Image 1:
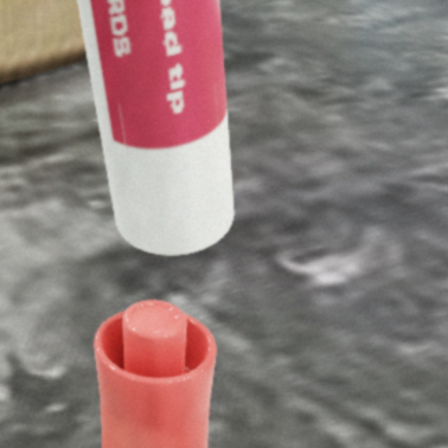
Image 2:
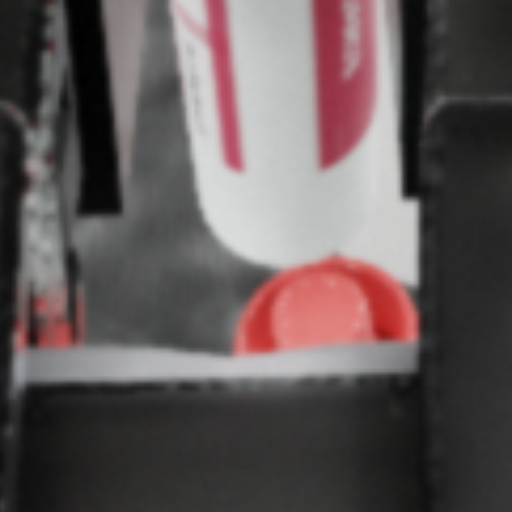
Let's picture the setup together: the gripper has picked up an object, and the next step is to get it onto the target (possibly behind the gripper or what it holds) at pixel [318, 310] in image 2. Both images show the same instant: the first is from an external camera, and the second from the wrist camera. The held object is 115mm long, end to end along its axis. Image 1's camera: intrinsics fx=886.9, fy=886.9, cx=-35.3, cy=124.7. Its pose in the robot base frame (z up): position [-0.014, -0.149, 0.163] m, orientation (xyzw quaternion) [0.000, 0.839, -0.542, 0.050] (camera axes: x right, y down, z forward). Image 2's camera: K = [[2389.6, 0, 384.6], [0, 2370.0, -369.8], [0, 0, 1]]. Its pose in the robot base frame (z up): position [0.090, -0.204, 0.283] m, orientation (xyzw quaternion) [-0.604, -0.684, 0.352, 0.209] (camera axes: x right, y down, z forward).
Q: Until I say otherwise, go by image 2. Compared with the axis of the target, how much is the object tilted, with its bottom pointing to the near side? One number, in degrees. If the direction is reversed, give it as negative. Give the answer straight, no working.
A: -11
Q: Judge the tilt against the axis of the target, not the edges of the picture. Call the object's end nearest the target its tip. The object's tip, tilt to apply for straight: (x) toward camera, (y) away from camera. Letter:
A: x
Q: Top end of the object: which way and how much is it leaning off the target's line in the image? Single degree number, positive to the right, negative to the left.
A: 5°
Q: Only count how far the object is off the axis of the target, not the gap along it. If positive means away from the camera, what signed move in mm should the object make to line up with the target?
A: -3.0 mm
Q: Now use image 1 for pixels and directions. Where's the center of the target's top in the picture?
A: (154, 316)
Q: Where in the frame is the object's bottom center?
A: (174, 218)
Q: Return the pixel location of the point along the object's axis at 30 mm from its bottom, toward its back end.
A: (152, 41)
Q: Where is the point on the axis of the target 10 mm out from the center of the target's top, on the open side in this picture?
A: (154, 261)
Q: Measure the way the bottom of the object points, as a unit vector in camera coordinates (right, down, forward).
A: [0.22, 0.81, 0.54]
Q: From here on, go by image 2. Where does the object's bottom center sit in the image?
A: (287, 186)
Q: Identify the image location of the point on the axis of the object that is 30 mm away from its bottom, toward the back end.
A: (277, 31)
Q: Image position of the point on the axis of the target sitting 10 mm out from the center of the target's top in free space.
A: (301, 254)
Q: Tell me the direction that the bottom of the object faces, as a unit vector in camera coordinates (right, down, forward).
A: [0.00, 0.63, 0.78]
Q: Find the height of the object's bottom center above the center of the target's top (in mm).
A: 16.9 mm
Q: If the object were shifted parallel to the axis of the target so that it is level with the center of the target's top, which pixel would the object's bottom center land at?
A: (316, 283)
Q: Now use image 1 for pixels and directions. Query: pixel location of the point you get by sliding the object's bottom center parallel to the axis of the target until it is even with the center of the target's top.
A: (172, 313)
